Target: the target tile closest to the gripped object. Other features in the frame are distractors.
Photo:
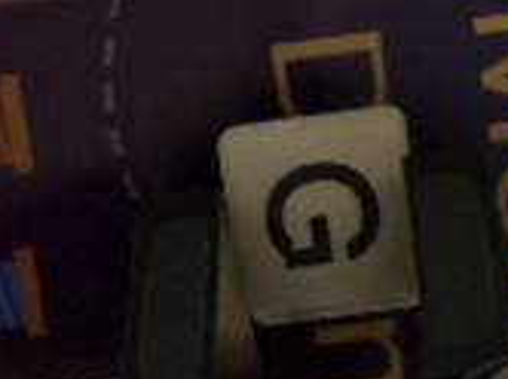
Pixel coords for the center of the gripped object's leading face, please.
[323, 207]

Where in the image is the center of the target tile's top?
[328, 232]

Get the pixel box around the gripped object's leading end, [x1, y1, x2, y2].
[218, 103, 428, 310]

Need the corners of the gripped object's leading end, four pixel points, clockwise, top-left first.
[218, 128], [402, 103], [428, 286], [244, 310]

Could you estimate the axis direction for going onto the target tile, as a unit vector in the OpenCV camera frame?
[0.04, -0.16, 0.99]

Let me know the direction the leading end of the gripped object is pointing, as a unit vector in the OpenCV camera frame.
[0.04, -0.06, 1.00]

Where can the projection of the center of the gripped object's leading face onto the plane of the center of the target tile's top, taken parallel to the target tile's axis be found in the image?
[324, 193]

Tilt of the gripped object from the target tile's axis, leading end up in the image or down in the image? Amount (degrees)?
down, 6 degrees

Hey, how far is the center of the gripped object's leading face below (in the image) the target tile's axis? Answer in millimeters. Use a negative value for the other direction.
-4.3

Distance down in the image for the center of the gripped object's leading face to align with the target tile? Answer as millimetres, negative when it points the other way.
4.3

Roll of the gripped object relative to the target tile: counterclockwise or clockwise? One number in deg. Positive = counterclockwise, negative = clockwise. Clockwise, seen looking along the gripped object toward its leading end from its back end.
0

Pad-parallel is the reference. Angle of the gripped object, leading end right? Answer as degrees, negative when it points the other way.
0

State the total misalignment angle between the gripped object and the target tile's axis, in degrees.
6 degrees
